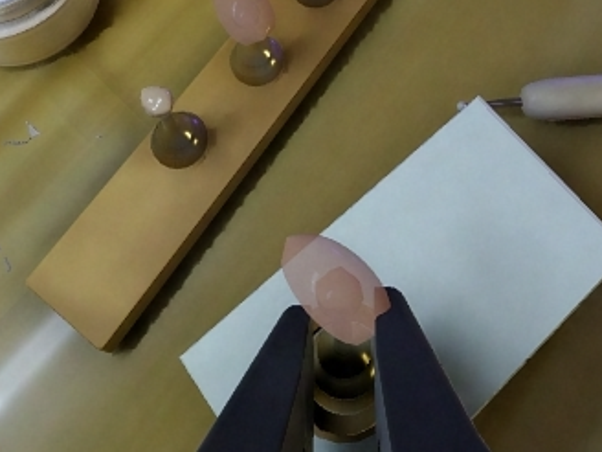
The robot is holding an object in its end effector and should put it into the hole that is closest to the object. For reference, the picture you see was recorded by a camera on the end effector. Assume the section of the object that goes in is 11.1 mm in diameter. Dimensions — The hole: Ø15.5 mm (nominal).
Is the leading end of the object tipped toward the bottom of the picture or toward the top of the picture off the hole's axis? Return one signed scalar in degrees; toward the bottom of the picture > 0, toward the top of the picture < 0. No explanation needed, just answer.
17
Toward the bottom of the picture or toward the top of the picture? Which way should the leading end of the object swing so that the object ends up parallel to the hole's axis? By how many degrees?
Up, 17°
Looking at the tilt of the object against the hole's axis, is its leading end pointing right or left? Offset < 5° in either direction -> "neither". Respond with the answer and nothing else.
neither
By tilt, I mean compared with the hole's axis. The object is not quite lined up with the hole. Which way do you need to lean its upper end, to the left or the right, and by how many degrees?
To the right, 2°
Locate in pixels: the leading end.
(346, 369)
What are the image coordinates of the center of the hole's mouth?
(343, 368)
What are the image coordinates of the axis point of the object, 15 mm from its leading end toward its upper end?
(341, 321)
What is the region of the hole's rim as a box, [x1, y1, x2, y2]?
[287, 307, 398, 435]
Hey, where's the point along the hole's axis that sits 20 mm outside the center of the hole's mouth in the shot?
(343, 357)
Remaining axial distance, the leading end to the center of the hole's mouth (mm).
Unclear when looking along the axis: about 0 to 13 mm. A look from the side would settle it.
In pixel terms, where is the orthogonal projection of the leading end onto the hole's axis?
(343, 367)
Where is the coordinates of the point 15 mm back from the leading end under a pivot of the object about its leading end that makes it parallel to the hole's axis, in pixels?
(346, 361)
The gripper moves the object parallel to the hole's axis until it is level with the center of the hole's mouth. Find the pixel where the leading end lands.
(346, 370)
